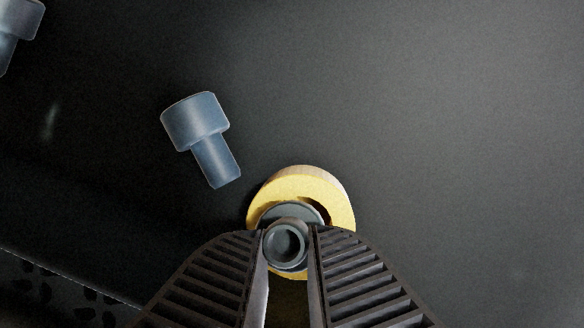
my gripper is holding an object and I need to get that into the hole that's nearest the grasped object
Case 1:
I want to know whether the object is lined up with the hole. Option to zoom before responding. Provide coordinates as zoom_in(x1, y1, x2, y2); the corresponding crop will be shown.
zoom_in(230, 130, 400, 300)
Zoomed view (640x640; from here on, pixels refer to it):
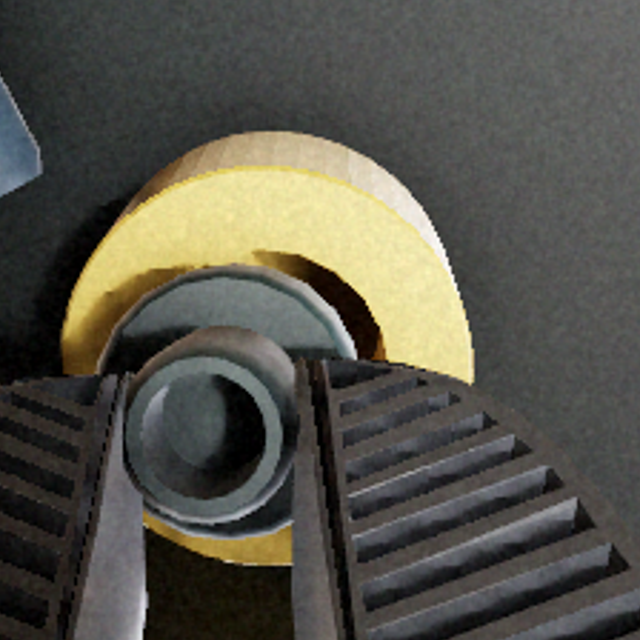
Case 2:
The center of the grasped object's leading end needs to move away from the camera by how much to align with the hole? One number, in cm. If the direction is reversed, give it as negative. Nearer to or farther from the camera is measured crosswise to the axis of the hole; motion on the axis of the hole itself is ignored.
-0.1
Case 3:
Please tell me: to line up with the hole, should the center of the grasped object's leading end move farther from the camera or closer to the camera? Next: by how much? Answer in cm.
closer, 0.1 cm
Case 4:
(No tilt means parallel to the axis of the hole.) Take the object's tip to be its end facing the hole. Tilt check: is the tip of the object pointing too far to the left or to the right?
right
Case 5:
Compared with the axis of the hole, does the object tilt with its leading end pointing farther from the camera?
yes
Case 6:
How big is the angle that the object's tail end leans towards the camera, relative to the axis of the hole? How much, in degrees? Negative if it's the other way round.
11.0
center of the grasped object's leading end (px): (238, 385)
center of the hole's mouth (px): (264, 371)
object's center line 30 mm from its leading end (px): (204, 433)
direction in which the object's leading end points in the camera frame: [0.07, 0.06, 1.00]
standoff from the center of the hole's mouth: 0.4 cm
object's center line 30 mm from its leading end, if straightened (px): (209, 525)
